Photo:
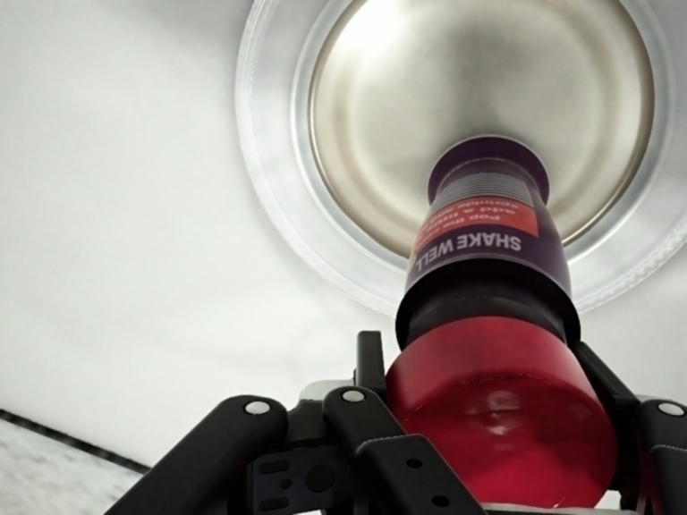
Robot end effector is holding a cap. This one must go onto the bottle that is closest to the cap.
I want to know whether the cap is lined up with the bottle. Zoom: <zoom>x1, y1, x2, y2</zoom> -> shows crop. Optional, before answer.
<zoom>330, 185, 660, 515</zoom>
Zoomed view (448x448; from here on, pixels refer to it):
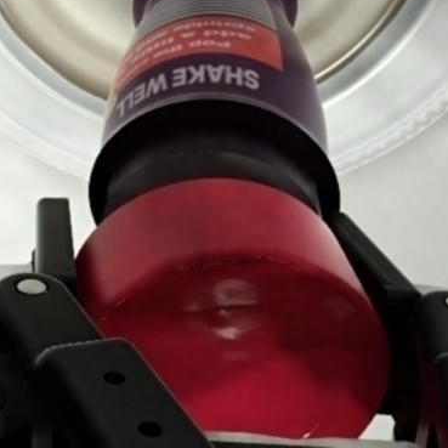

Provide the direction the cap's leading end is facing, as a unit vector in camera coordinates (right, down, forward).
[0.03, -0.42, 0.91]

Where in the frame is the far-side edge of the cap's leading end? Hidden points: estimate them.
(205, 400)

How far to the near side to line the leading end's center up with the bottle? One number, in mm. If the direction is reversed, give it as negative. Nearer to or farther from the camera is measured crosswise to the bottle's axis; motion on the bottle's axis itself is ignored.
0

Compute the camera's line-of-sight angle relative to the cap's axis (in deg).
39.7°

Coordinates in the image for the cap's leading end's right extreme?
(346, 290)

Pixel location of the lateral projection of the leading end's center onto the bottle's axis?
(208, 296)

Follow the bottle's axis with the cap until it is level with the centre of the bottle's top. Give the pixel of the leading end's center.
(205, 240)

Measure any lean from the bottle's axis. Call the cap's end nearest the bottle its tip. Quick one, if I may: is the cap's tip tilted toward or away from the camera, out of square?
Away

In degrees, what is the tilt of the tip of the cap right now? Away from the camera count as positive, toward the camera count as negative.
+6.1°

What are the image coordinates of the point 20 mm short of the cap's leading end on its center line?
(227, 378)

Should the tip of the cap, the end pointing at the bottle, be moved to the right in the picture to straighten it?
Yes

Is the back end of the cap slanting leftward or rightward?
It slants rightward.

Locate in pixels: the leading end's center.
(204, 296)

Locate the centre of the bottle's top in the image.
(209, 240)
